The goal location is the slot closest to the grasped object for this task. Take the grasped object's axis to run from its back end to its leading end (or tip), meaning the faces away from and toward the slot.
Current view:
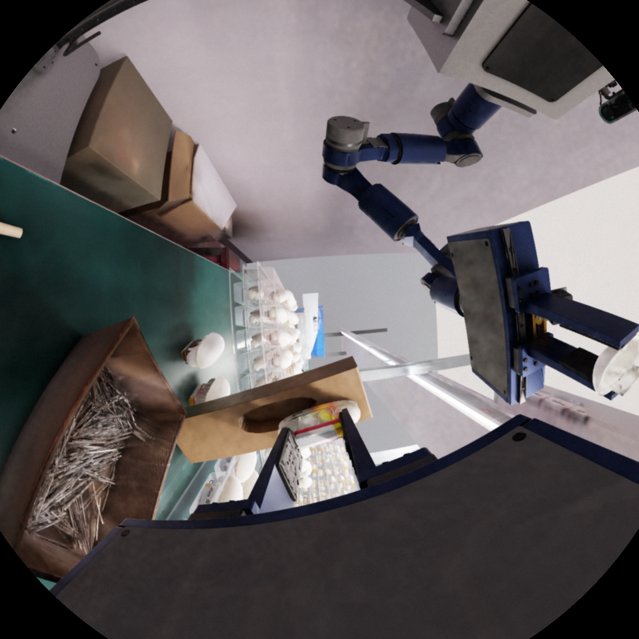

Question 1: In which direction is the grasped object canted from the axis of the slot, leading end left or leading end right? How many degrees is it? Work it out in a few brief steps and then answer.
Leading end at (318, 418)
20 mm back along its center line: (320, 436)
If it were straight, that would be at (320, 435)
The difference has a component of 0.1 px right
At about 1.53 px/mm, that's 0.1 / 1.53 = 0.1 mm
Its back end leans asin(0.1 / 20) = 0° that way
Answer: 0 degrees

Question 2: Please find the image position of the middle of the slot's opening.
(277, 416)

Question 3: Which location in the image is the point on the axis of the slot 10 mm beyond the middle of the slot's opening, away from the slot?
(276, 424)

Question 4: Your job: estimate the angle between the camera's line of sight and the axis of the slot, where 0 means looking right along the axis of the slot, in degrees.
35

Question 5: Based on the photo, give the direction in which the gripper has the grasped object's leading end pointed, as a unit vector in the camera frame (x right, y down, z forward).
[-0.07, -0.26, 0.96]

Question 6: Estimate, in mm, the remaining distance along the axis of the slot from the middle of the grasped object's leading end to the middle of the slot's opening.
3.1 mm

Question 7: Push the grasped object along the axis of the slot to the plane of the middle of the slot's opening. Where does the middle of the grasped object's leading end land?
(317, 415)
